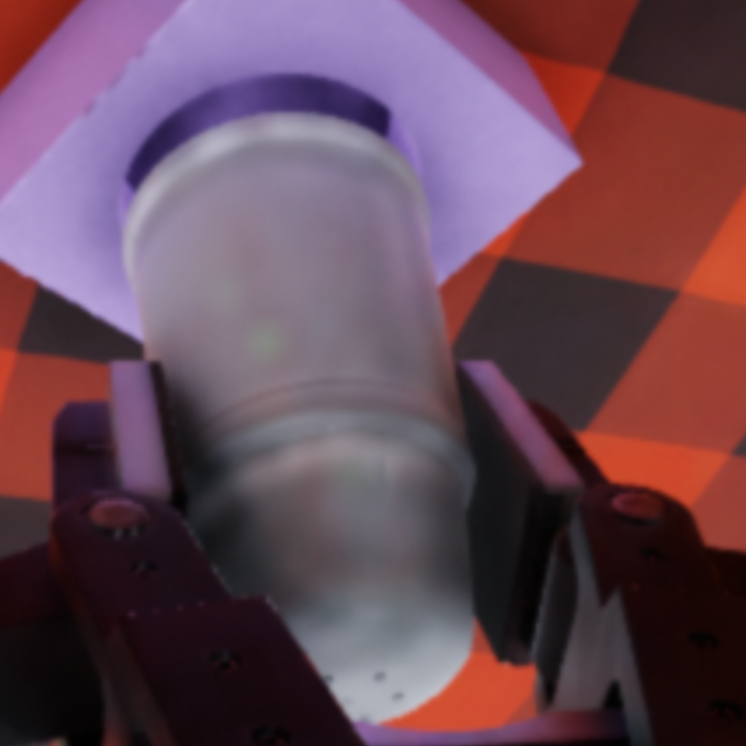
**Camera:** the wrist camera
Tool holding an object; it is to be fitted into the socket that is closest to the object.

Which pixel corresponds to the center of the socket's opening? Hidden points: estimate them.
(272, 204)
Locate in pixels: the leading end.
(275, 231)
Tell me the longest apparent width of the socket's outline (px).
304 px
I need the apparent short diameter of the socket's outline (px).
241 px
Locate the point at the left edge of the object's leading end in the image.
(126, 262)
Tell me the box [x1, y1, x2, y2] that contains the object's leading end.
[123, 108, 426, 336]
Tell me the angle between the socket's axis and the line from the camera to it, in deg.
38.0°
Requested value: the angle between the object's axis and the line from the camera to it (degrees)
43.1°
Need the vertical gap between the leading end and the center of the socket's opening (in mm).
6 mm
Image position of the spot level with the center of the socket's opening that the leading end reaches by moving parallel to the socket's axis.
(269, 207)
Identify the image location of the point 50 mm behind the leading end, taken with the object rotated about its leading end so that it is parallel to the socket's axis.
(336, 505)
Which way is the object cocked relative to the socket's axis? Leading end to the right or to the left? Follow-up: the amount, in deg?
Right, 2.1°
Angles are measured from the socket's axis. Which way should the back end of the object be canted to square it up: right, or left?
It should be canted right.
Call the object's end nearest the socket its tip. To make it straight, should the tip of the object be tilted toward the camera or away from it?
The tip should be tilted 3.9° away from the camera.
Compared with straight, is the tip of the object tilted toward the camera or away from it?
The tip is tilted 3.9° toward the camera.
